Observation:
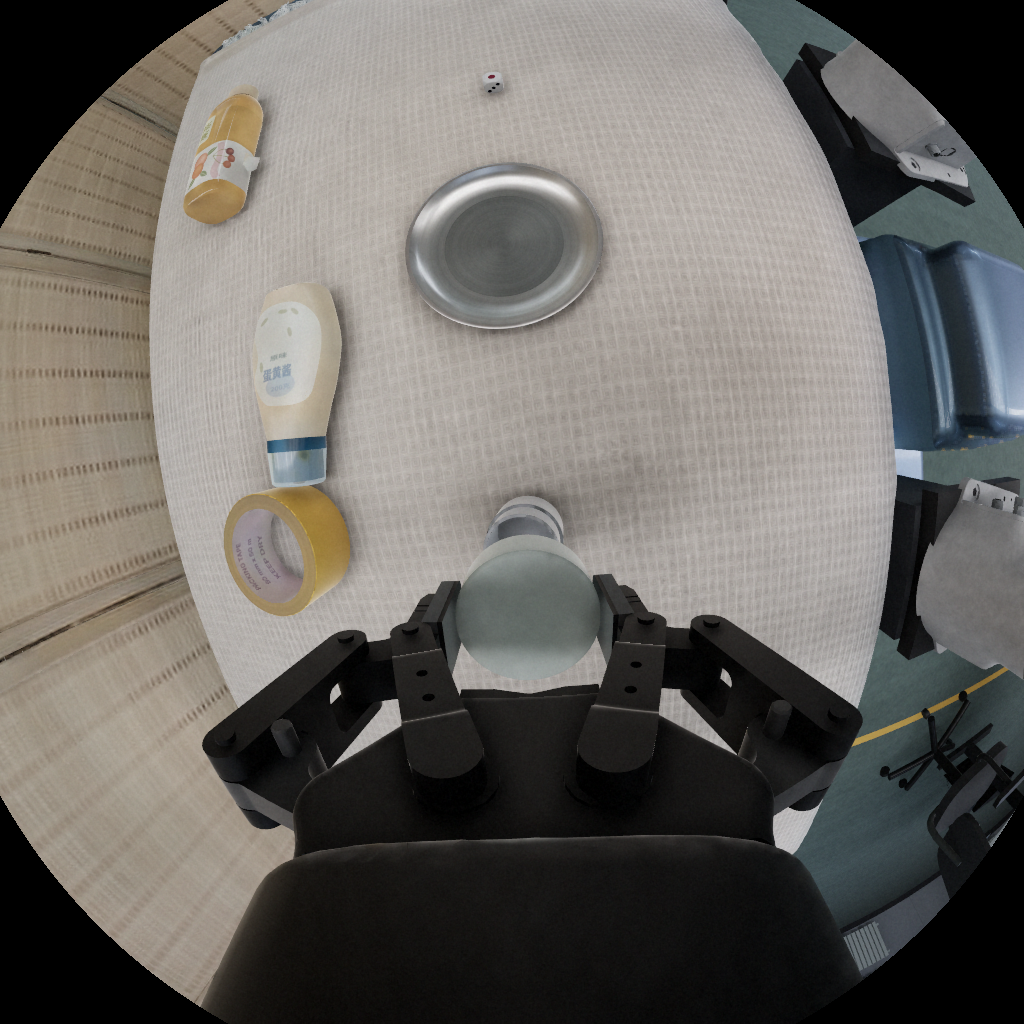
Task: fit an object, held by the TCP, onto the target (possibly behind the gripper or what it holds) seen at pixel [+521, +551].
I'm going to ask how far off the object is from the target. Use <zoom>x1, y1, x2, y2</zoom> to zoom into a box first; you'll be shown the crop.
<zoom>420, 430, 670, 680</zoom>
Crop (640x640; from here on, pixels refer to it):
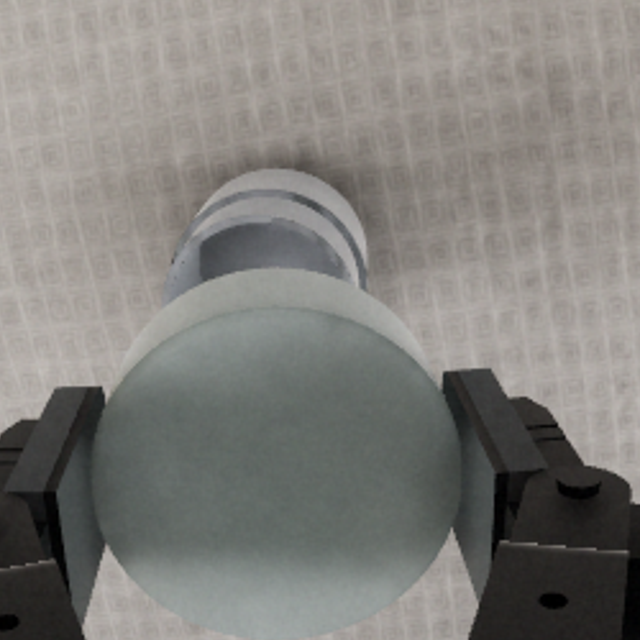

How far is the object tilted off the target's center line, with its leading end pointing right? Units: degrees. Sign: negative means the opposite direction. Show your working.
Leading end at (275, 426)
20 mm back along its center line: (276, 482)
If it were straight, that would be at (262, 484)
The difference has a component of 12.9 px right
At about 7.24 px/mm, that's 12.9 / 7.24 = 1.8 mm
Its rear end leans asin(1.8 / 20) = 5° that way, so its leading end points left
Final answer: -5

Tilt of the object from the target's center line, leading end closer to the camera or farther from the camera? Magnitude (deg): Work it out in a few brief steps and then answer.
Leading end at (275, 426)
20 mm back along its center line: (276, 482)
If it were straight, that would be at (262, 484)
The difference has a component of 4.6 px closer to the camera
At about 6.39 px/mm, that's 4.6 / 6.39 = 0.7 mm
Its rear end leans asin(0.7 / 20) = 2° that way, so its leading end points farther from the camera
Final answer: 2° farther

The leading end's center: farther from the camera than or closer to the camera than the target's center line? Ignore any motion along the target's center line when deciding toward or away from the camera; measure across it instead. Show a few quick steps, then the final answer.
Leading end at (275, 426), target at (259, 311)
Gap along the axis ≈ 74.4 mm
Pushed straight on, it lands at (303, 293)
Its miss has a component of 29.1 px closer to the camera
Scale that way ≈ 4.23 px/mm
Offset = 29.1 / 4.23 = 6.9 mm
Final answer: closer
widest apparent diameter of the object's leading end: 328 px
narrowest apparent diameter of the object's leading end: 299 px
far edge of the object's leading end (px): (235, 564)
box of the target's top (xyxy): [162, 216, 356, 401]
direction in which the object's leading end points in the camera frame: [0.03, -0.19, 0.98]
